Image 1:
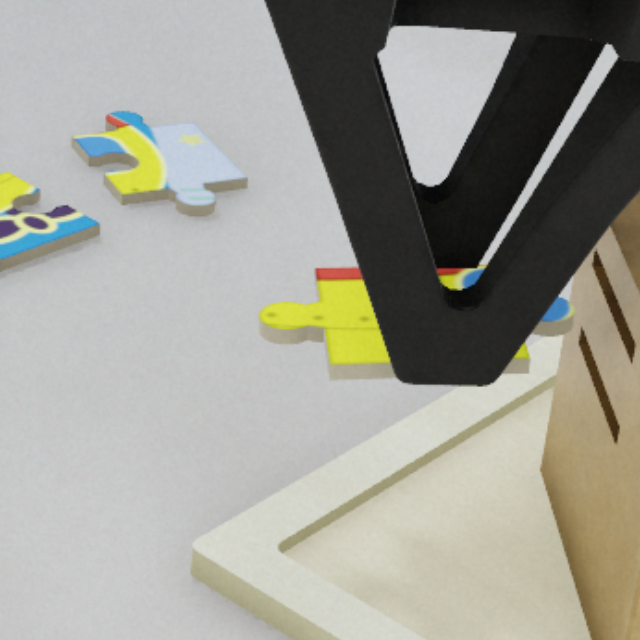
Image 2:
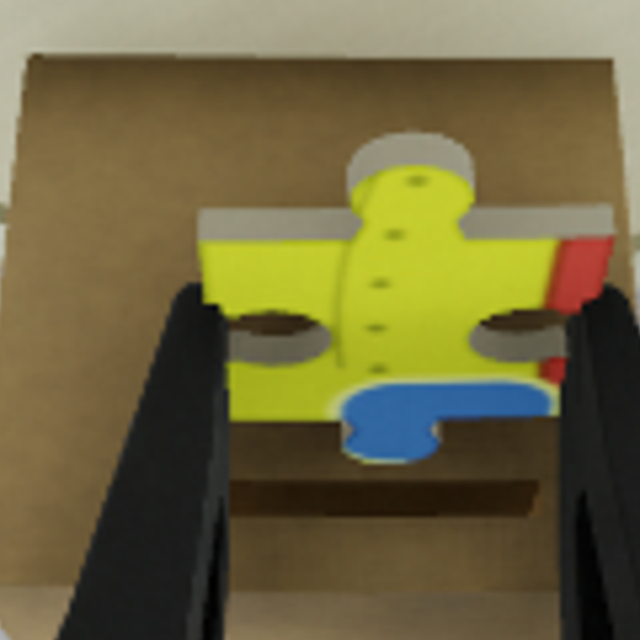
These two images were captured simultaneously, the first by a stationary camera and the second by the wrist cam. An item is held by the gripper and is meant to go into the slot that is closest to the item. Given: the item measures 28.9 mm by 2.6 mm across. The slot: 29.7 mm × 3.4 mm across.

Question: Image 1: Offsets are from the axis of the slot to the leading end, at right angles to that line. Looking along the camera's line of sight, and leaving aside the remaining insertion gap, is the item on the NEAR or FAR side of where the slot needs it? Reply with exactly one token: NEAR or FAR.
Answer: FAR
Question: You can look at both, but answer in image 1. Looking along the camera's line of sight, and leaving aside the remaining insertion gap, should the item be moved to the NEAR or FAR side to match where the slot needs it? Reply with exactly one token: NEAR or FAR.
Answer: NEAR
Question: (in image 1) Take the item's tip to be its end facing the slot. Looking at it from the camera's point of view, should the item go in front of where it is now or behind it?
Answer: front
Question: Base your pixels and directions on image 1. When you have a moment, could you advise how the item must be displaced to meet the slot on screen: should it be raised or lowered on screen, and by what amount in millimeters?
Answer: Raised, 1.9 mm
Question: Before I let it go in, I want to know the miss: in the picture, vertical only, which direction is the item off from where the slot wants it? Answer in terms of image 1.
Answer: Down
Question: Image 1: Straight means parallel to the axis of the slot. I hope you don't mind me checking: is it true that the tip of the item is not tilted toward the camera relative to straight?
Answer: No
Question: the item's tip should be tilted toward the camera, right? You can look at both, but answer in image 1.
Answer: no
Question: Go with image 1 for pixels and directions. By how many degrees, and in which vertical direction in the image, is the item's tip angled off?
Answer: 3.6° up
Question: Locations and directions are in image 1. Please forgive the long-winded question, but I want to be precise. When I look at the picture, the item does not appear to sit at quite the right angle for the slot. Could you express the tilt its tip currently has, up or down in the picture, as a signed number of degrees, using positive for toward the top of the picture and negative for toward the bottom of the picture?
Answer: +3.6°
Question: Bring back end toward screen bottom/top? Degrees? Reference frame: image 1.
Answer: Toward screen top, 3.6°
